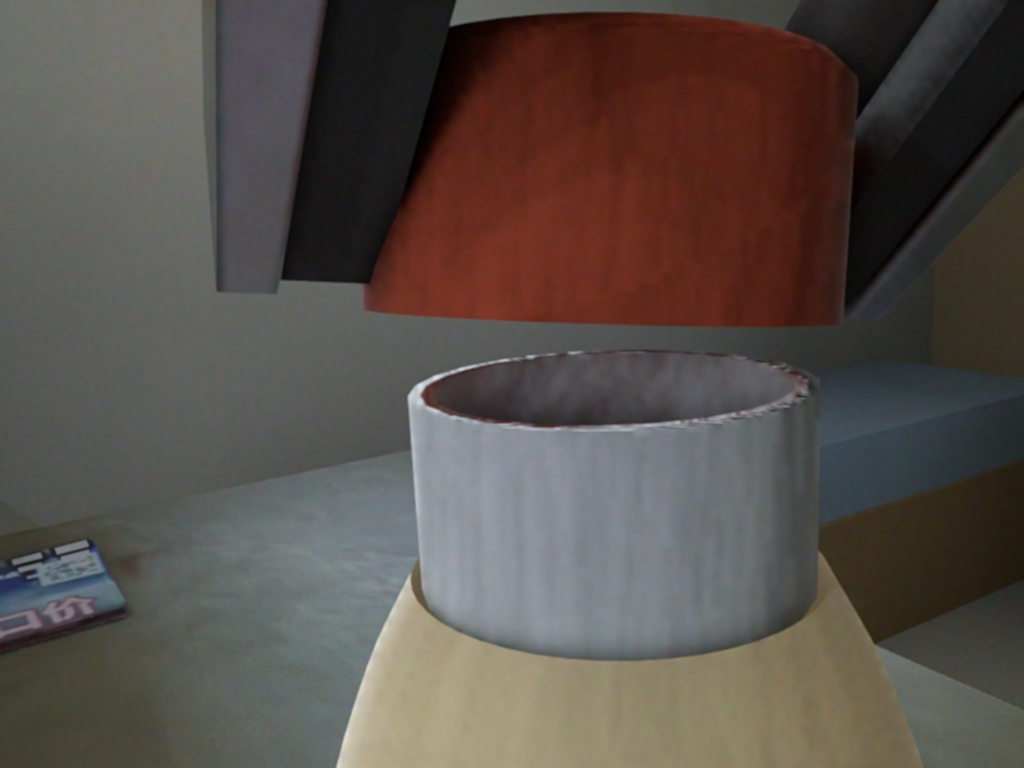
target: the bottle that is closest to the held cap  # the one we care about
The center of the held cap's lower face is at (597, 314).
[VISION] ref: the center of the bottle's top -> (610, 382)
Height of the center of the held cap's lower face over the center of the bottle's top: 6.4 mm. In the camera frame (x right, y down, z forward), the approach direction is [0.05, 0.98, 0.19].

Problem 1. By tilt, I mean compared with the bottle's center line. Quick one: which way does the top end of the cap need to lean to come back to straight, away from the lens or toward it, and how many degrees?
Toward the lens, 5.2°
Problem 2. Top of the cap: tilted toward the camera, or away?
Away
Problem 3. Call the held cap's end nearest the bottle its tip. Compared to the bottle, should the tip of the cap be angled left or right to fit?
Right.
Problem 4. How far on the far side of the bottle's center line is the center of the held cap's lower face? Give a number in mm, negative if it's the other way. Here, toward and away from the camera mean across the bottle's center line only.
-1.9
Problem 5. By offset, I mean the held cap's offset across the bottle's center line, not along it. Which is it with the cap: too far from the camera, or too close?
Too close to the camera, 1.9 mm.
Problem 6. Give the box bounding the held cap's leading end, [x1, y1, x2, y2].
[362, 305, 842, 327]
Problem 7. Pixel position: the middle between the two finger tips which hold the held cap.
(564, 222)
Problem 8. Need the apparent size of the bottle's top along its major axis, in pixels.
411
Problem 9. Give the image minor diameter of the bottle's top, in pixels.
81
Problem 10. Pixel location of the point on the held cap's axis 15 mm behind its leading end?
(603, 136)
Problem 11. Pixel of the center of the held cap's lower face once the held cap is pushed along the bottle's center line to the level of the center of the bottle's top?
(599, 386)
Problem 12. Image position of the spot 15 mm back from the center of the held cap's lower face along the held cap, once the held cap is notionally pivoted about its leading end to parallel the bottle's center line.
(591, 134)
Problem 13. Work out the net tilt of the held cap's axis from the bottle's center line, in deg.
6.4
